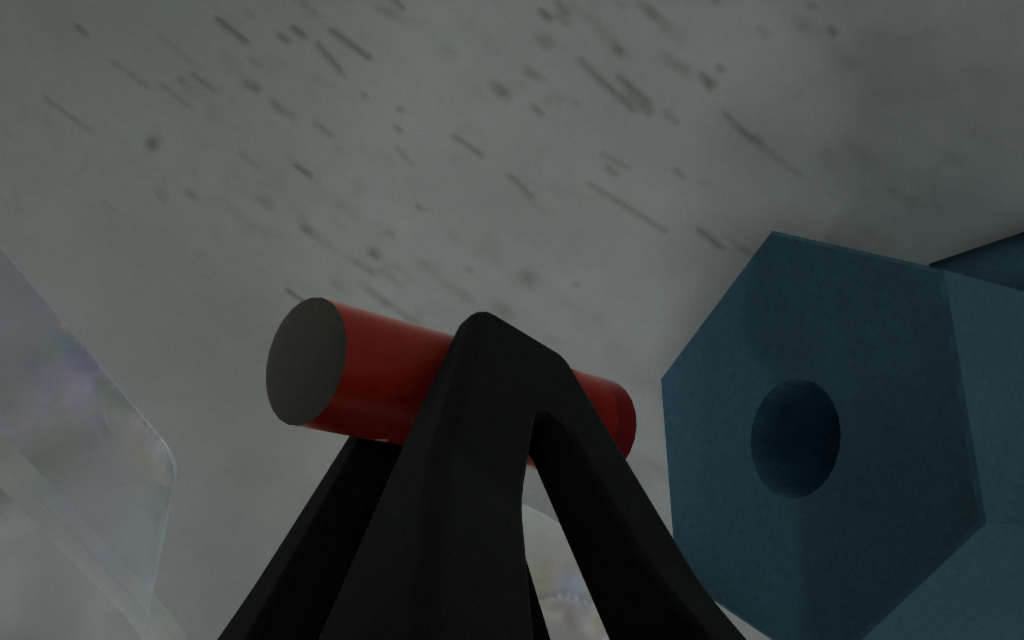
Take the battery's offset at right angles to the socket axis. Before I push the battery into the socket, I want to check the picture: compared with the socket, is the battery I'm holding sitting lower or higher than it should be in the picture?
lower
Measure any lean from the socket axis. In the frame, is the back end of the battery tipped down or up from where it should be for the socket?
up
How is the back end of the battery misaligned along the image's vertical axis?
Tilted up
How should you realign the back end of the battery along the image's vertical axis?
Tilt it down
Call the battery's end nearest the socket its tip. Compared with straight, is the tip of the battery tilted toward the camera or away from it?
The tip is tilted 14° away from the camera.
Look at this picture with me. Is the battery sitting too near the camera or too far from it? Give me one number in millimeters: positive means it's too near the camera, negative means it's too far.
-5 mm
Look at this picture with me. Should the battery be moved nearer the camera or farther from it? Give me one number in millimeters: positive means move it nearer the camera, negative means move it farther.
+5 mm
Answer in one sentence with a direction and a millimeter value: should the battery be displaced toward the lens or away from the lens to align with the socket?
It should be displaced 5 mm toward the lens.
